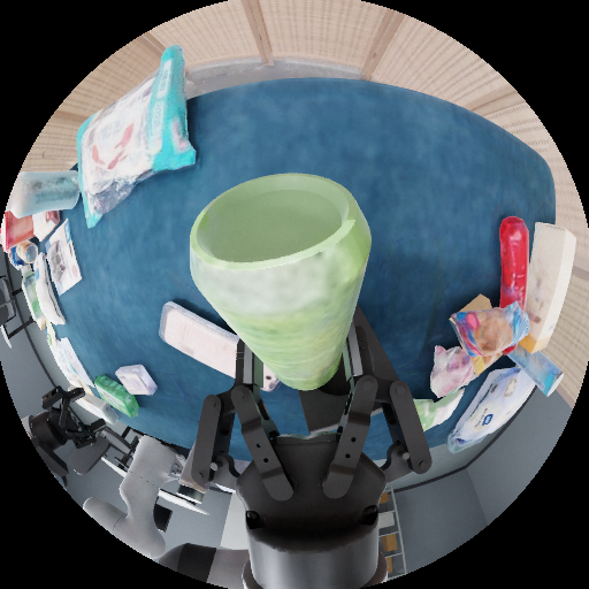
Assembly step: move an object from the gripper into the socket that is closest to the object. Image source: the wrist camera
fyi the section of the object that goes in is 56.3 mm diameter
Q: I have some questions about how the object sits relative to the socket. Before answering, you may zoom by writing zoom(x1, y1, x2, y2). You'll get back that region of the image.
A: zoom(190, 140, 510, 460)
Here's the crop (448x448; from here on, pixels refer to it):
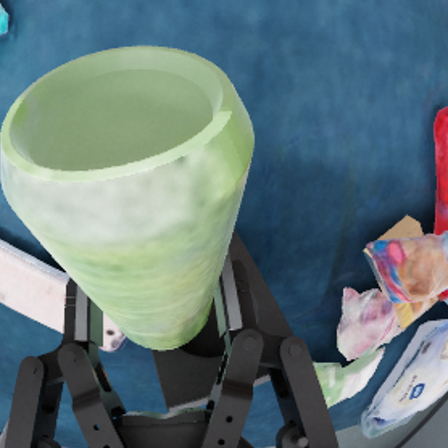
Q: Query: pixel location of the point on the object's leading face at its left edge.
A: x=121, y=315
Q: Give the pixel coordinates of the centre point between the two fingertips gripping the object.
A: x=154, y=269
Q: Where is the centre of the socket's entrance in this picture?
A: x=210, y=311
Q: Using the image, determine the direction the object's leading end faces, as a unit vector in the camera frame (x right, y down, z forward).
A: [0.12, 0.56, 0.82]
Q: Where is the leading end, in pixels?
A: x=163, y=308
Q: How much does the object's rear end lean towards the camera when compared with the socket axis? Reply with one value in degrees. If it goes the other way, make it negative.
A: 11
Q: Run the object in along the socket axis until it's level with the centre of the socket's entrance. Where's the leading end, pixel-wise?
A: x=164, y=313
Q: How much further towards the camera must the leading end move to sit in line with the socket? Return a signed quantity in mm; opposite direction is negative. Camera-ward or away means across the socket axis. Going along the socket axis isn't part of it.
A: 5
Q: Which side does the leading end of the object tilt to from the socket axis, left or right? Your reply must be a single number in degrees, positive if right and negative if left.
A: -3
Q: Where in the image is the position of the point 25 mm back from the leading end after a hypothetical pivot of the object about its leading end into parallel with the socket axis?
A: x=156, y=288
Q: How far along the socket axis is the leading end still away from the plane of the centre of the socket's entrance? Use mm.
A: 7 mm
